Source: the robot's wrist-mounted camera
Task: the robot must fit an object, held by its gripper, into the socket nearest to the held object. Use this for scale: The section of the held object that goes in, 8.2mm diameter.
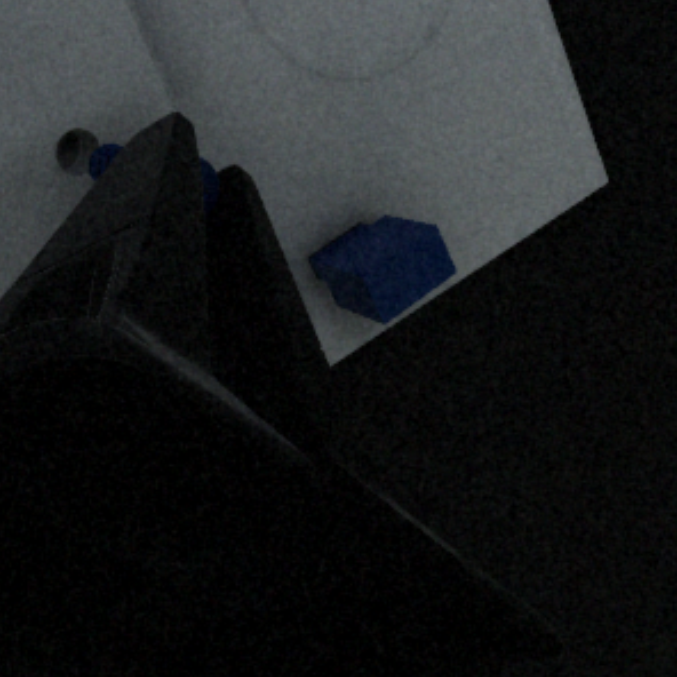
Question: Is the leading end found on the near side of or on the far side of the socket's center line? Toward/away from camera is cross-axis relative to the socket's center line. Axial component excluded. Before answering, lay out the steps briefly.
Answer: Leading end at [106, 163], socket at [78, 152]
Gap along the axis ≈ 4.5 mm
Pushed straight in, it lands at [99, 162]
Its miss has a component of 22.1 px to the far side
Scale that way ≈ 4.84 px/mm
Offset = 22.1 / 4.84 = 4.6 mm
So: far side
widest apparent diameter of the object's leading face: 43 px
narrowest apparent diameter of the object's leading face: 36 px
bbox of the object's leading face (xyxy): [87, 142, 124, 184]
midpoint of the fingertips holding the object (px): [185, 153]
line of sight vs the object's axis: 32°
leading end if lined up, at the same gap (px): [85, 153]
